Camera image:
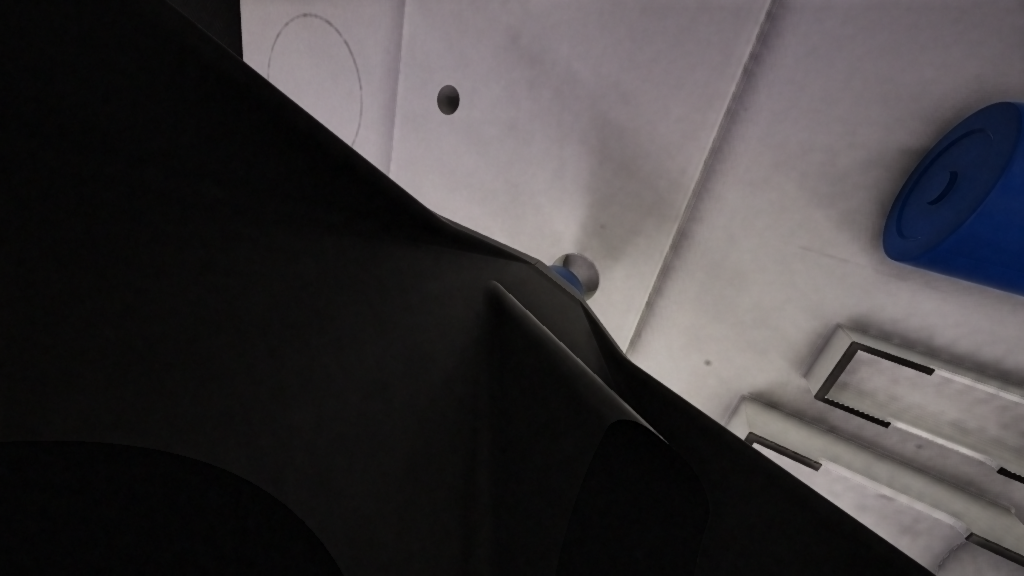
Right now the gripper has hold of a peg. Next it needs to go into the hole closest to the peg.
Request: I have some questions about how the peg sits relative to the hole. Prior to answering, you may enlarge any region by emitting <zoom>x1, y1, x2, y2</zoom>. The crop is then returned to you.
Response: <zoom>480, 190, 640, 350</zoom>
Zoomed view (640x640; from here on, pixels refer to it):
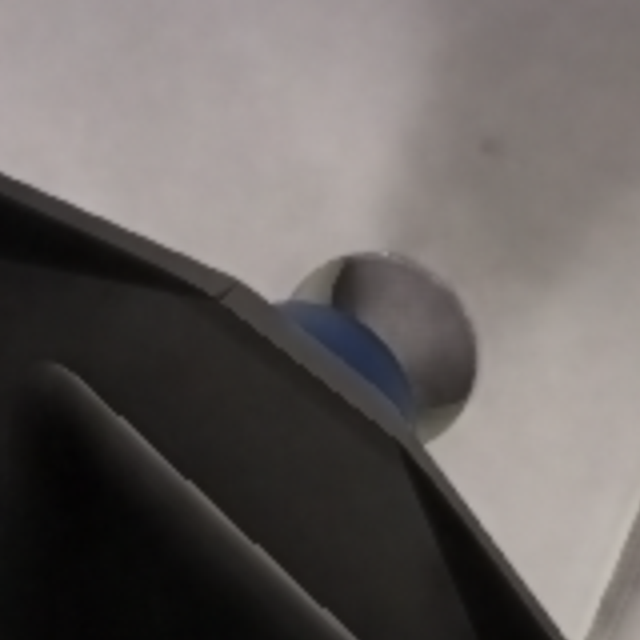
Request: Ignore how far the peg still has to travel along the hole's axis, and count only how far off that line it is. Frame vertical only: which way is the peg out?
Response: Toward the top
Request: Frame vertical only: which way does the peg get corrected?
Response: Toward the bottom
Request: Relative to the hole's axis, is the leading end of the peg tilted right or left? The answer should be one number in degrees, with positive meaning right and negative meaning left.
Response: -6.1
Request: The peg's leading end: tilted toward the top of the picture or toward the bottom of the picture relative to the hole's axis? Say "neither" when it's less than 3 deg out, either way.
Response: down
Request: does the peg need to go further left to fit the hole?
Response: yes
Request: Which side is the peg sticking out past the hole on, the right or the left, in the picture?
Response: right
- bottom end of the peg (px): [296, 419]
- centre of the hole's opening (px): [372, 354]
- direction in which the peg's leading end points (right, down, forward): [0.35, -0.19, 0.92]
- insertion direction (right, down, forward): [0.44, -0.26, 0.86]
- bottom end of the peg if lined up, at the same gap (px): [261, 444]
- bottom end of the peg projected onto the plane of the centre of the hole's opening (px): [403, 333]
